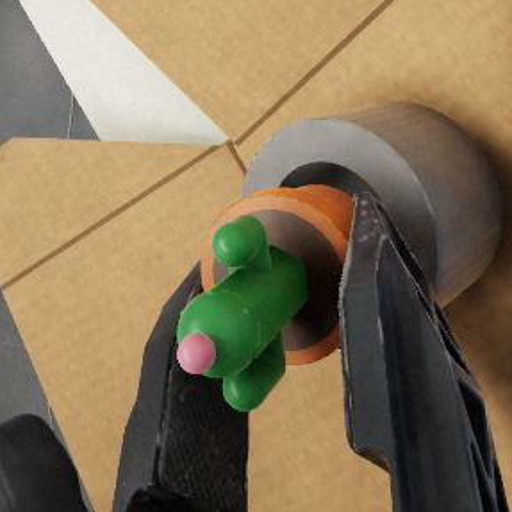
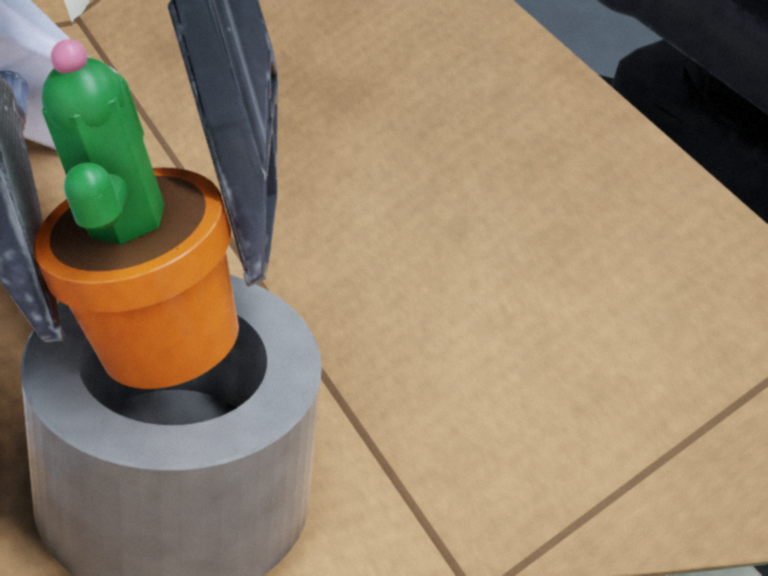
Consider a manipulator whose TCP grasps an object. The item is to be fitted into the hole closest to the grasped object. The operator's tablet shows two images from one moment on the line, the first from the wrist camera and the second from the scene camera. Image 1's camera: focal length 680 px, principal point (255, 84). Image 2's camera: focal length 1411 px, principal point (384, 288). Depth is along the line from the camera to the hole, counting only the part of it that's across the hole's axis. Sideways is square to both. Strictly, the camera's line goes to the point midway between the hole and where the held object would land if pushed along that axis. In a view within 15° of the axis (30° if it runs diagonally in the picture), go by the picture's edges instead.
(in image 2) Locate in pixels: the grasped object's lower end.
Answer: (170, 341)
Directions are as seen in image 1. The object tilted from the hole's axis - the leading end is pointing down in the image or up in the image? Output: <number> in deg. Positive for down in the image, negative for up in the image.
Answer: -7
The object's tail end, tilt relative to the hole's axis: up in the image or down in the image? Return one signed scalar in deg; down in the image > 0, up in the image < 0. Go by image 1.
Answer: 7
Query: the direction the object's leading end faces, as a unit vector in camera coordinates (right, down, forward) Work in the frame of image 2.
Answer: [0.18, 0.77, 0.61]
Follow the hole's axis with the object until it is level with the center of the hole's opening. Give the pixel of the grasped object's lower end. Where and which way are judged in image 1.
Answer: (330, 235)
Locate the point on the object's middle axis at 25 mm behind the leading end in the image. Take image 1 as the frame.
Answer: (283, 273)
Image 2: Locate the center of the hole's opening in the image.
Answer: (173, 358)
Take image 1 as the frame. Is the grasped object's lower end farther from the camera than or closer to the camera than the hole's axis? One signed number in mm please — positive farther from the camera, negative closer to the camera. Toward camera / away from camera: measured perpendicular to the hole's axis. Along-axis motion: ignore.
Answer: -0.5
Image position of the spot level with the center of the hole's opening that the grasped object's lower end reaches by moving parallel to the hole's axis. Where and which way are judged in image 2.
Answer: (170, 357)
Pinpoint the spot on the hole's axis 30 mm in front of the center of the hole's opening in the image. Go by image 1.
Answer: (251, 271)
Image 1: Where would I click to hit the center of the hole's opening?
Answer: (328, 235)
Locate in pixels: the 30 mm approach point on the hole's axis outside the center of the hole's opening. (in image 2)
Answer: (173, 237)
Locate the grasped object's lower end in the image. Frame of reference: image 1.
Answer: (321, 240)
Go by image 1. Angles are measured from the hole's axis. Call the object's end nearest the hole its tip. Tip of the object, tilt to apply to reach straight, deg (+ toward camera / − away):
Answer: 14°
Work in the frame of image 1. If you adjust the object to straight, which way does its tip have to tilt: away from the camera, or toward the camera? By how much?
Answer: Toward the camera, 14 degrees
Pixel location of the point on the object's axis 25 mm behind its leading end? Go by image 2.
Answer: (133, 239)
